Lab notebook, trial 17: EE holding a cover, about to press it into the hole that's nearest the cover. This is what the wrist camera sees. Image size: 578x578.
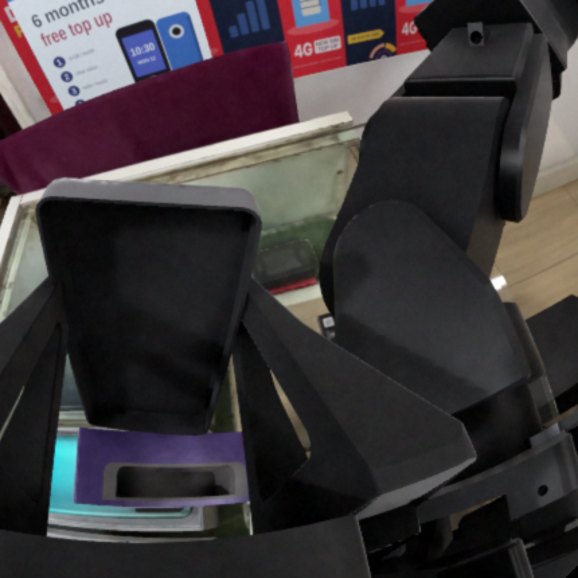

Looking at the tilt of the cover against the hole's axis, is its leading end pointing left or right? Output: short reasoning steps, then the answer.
Leading end at (148, 422)
50 mm back along its center line: (148, 359)
If it were straight, that would be at (177, 391)
The difference has a component of 27.7 px left
At about 3.23 px/mm, that's 27.7 / 3.23 = 8.6 mm
Its rear end leans asin(8.6 / 50) = 10° that way, so its leading end points right
=> right

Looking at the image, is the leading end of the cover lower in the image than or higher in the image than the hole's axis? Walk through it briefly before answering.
Leading end at (148, 422), hole at (177, 482)
Gap along the axis ≈ 17.9 mm
Pushed straight in, it lands at (140, 430)
Its miss has a component of 52.2 px up in the image
Scale that way ≈ 2.1 px/mm
Offset = 52.2 / 2.1 = 24.9 mm
=> higher

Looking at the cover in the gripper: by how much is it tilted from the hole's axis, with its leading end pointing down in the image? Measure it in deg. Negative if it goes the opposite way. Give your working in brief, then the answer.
Leading end at (148, 422)
50 mm back along its center line: (148, 359)
If it were straight, that would be at (177, 391)
The difference has a component of 32.6 px up in the image
At about 3.01 px/mm, that's 32.6 / 3.01 = 10.8 mm
Its rear end leans asin(10.8 / 50) = 12° that way, so its leading end points down in the image
=> +12

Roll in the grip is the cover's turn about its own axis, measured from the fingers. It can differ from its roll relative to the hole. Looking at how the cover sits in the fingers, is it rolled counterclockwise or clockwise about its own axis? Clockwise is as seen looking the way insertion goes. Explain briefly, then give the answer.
Across its leading end, its midline runs from (93, 416) to (203, 426)
Square in the fingers, that would run from (93, 421) to (202, 421)
So it's rolled about 6° clockwise
=> clockwise

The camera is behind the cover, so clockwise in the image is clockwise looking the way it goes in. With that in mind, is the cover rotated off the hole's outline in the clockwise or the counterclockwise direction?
It's rotated off in the clockwise direction.

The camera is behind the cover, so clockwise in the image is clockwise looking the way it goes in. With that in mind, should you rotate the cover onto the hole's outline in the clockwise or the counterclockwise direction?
Rotate it in the counterclockwise direction.
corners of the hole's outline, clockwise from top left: (117, 465), (234, 465), (235, 494), (115, 496)
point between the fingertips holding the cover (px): (149, 286)
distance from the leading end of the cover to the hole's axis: 29.7 mm
